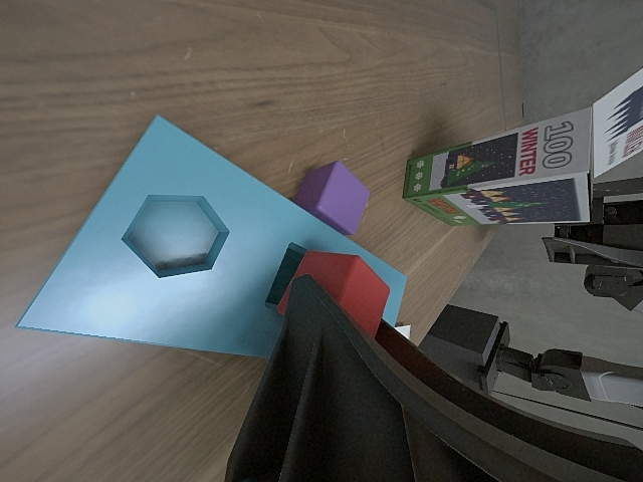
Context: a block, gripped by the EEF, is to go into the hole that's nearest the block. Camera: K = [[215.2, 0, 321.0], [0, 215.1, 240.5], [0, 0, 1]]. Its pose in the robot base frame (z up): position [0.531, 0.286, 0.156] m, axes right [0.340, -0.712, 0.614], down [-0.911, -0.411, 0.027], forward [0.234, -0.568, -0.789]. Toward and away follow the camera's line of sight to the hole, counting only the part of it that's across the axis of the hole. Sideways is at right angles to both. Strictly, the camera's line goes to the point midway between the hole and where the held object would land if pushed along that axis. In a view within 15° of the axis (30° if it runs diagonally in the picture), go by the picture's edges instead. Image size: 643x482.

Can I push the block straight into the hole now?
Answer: Not yet. Swing the block's rear end 6 degrees nearer to the camera, pivoting on its leading end. Roll it 9 degrees anticlockwise, as seen from its rear end. Shift the block 3.4 mm toward the top of the picture and 5.5 mm nearer to the camera. Then guide it straight in.

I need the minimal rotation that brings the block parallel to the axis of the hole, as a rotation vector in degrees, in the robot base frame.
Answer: [-6, -2, 0]

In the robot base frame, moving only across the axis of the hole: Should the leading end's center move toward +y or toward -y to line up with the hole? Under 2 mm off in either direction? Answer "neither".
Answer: +y

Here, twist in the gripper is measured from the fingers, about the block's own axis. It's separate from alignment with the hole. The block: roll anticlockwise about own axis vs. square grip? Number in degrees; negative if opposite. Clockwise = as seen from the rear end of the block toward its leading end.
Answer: -9

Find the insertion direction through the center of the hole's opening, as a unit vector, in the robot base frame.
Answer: [0.00, 0.00, -1.00]

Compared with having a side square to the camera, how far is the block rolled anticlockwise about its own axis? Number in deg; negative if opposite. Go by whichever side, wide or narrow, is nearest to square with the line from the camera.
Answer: -12

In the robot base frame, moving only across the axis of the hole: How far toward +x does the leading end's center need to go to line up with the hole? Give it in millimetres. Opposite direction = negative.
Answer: 3.2

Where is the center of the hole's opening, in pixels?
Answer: [303, 283]

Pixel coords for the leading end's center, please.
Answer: [312, 291]

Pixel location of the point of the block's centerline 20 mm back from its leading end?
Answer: [334, 298]

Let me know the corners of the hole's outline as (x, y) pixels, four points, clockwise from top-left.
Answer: [290, 240], [335, 264], [315, 321], [263, 306]

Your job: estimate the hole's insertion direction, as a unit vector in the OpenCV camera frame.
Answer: [-0.61, -0.03, 0.79]

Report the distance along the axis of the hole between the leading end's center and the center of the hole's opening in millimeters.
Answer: 4.5 mm

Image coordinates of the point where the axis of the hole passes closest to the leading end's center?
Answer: [307, 284]

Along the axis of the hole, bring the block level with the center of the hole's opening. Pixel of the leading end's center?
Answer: [308, 290]
